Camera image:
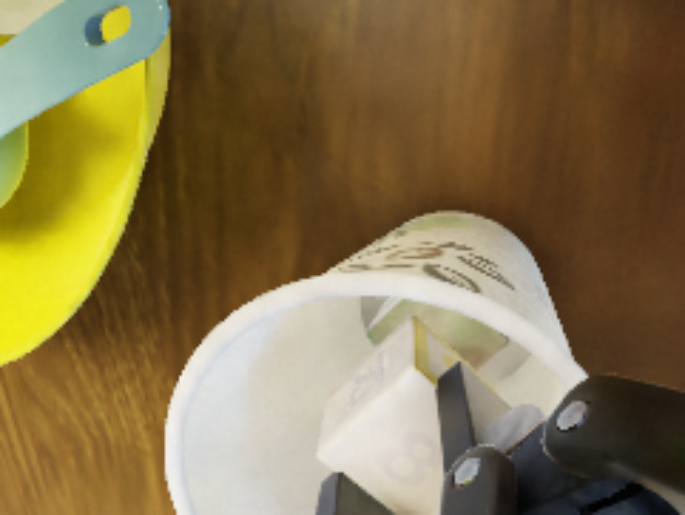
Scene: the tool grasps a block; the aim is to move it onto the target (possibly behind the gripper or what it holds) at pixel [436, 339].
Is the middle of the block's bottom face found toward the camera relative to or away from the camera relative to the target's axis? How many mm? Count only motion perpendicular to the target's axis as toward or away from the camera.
away, 1 mm
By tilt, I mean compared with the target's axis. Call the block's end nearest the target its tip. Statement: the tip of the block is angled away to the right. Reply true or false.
false
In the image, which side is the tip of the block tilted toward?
Left
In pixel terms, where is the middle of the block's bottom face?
(413, 392)
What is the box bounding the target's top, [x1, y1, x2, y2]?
[362, 266, 513, 406]
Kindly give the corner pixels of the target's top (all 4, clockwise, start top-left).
(362, 335), (437, 266), (513, 344), (436, 406)
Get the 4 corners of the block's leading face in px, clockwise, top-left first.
(326, 393), (413, 310), (499, 391), (413, 464)
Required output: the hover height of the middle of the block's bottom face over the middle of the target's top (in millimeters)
33 mm
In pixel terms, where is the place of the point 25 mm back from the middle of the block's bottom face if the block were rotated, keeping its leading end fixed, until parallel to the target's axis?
(394, 445)
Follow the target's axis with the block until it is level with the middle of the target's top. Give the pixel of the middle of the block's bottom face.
(431, 339)
